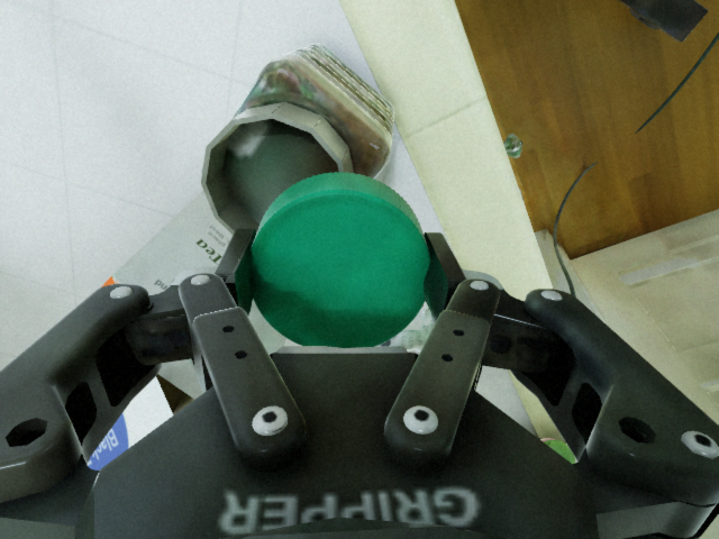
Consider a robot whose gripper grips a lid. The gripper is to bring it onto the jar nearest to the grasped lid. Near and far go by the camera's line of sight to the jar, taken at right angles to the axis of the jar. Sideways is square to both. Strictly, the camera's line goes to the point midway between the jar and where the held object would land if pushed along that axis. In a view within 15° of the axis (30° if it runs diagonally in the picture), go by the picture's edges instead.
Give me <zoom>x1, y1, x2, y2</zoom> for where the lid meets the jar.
<zoom>130, 0, 570, 440</zoom>
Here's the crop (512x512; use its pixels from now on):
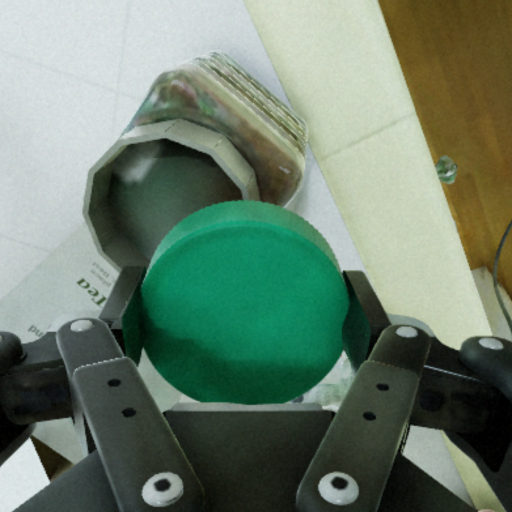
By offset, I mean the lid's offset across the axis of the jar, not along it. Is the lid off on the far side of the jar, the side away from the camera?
Yes
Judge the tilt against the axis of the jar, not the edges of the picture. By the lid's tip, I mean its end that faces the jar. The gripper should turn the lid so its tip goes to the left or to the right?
So the tip goes to the right.
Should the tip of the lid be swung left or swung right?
It should be swung right.
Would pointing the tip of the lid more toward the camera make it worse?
No
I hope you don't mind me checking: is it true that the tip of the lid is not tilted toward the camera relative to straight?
Yes
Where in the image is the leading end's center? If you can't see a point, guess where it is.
(245, 296)
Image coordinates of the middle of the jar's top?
(168, 222)
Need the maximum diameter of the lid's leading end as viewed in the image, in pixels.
196
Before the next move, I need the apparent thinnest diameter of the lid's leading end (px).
176
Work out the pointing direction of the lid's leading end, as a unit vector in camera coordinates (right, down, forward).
[-0.04, -0.46, 0.89]
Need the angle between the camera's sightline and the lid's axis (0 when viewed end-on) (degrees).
25.1
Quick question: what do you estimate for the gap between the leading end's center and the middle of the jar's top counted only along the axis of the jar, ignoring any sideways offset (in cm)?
0.97
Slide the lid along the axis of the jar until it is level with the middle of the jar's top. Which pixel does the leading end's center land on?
(249, 282)
